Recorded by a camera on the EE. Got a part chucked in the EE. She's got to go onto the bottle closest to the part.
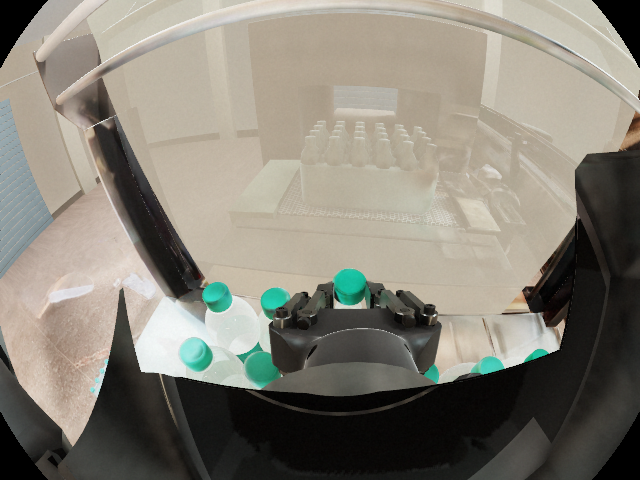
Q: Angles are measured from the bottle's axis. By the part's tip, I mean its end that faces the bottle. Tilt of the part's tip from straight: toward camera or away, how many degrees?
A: Away, 5°
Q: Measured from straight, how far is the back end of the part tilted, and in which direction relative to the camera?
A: 5°, toward the camera
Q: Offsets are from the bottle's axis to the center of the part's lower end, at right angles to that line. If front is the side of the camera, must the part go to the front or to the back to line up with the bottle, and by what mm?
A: To the front, 7.3 mm.
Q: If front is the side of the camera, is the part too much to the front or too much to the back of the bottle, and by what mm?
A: Too much to the back, 7.3 mm.
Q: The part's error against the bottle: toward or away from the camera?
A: Away
